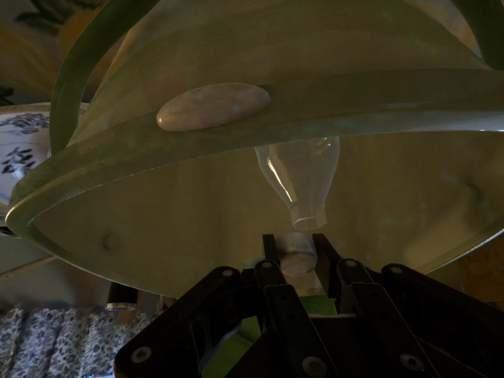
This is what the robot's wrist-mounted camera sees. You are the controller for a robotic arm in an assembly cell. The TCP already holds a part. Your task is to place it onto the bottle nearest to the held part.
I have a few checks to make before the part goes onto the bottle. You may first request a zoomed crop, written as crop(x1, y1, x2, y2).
crop(250, 190, 370, 310)
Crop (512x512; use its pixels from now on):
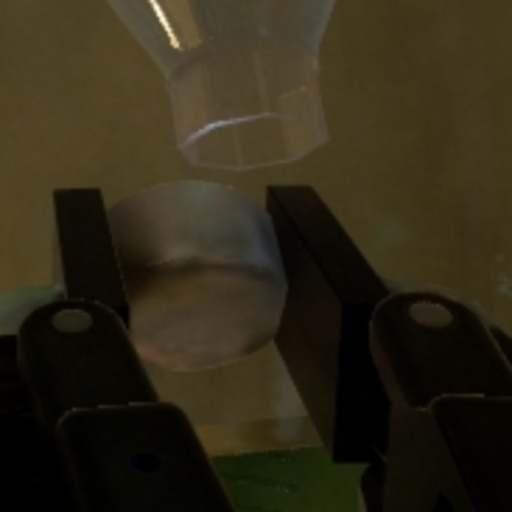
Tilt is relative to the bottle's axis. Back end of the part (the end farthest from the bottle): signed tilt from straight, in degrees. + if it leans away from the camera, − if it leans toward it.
-21°
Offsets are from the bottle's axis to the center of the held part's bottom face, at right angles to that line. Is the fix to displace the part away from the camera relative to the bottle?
No
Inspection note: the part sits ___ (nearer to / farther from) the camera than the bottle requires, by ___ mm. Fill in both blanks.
Farther from, 4.2 mm
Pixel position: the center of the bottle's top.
(252, 143)
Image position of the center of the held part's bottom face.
(180, 238)
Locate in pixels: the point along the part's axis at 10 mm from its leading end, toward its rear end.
(190, 294)
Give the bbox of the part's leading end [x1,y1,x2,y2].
[88, 176, 274, 294]
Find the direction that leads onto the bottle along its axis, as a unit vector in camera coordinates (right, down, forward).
[-0.05, -0.87, 0.49]
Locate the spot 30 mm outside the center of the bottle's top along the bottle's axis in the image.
(286, 347)
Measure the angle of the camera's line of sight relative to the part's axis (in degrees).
53
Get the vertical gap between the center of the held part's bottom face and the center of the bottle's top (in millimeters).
12.1
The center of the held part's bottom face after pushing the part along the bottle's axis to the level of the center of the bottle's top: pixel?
(171, 162)
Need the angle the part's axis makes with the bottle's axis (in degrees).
21
